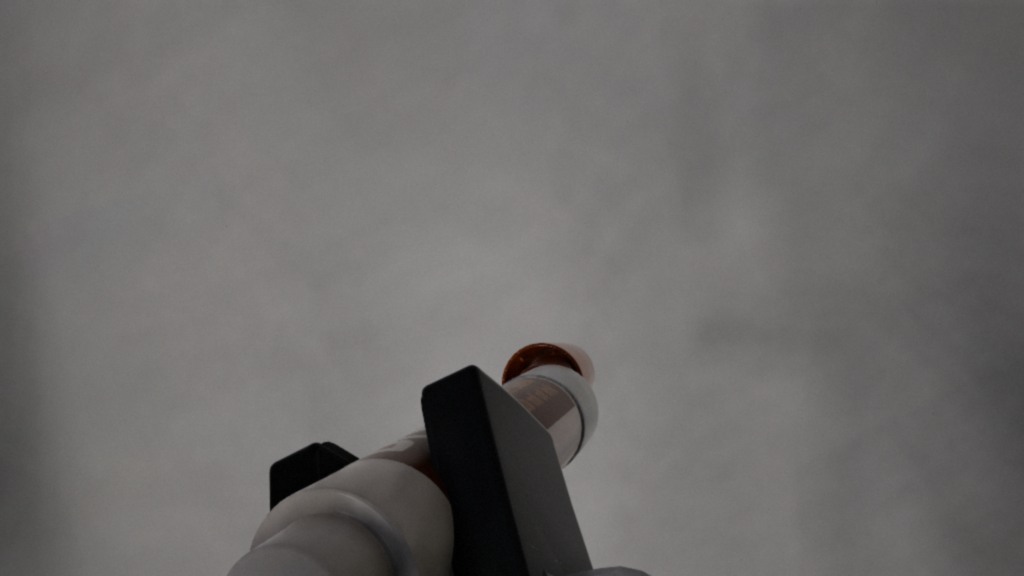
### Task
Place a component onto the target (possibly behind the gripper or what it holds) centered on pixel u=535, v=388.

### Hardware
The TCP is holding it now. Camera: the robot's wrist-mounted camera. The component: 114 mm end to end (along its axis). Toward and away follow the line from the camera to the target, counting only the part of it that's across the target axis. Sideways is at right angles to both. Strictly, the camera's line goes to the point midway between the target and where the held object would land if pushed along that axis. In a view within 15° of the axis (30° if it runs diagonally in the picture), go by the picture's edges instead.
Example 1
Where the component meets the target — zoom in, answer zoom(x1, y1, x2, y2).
zoom(490, 340, 670, 520)
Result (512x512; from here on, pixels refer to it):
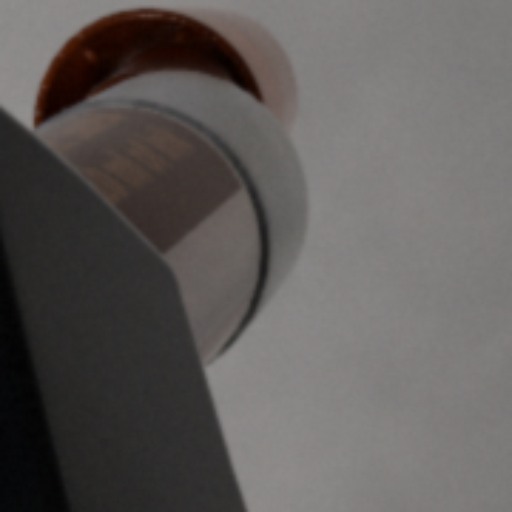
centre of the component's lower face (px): [179, 200]
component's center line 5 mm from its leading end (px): [163, 213]
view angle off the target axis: 16 degrees
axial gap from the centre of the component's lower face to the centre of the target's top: 10.0 mm
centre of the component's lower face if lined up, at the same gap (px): [96, 156]
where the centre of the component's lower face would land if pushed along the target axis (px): [210, 179]
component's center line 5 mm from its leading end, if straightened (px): [162, 212]
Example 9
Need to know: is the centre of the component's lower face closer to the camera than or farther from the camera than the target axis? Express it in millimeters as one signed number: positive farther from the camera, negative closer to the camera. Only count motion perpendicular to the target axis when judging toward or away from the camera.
-3.5
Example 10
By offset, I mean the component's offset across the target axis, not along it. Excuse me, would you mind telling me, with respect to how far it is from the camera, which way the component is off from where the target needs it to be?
Too near the camera
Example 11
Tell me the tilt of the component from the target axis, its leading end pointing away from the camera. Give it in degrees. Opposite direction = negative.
0
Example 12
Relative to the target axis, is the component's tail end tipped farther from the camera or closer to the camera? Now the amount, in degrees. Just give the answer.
0 degrees
